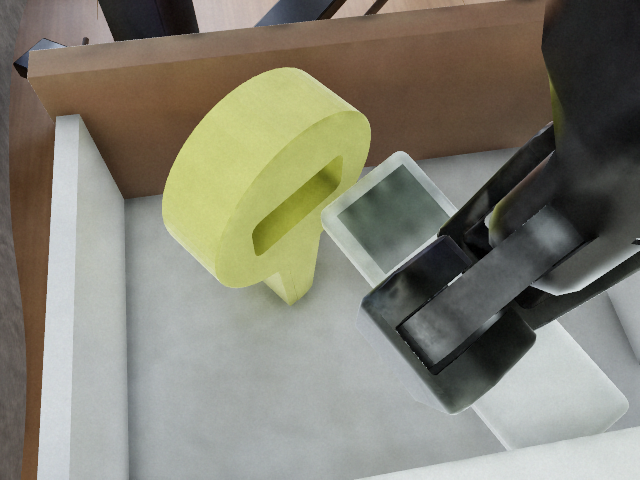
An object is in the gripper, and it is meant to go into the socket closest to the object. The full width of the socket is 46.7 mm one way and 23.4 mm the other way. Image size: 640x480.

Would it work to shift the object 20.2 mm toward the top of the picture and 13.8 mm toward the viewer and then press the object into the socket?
Not yet. That move goes the wrong way. Swing the object's back end 10° toward the top of the picture and 6° toward the viewer, pivoting on its leading end. Turn it 14° clockwise, as seen from its back end. Move the object 20.2 mm toward the bottom of the picture and 13.8 mm toward the viewer. Then push it straight in.

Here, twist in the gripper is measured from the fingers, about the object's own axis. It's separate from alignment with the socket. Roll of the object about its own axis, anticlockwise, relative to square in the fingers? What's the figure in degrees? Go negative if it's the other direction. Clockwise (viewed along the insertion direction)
20

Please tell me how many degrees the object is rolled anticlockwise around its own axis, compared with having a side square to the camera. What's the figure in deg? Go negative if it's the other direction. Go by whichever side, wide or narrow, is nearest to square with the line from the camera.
-12
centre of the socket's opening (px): (299, 205)
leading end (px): (358, 185)
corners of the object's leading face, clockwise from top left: (317, 211), (400, 146), (396, 161), (319, 221)
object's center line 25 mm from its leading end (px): (400, 233)
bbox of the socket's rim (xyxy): [250, 150, 343, 259]
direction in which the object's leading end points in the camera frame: [-0.62, -0.76, 0.19]
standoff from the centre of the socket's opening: 8.3 mm
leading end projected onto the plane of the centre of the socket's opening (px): (343, 172)
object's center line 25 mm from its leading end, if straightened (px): (408, 224)
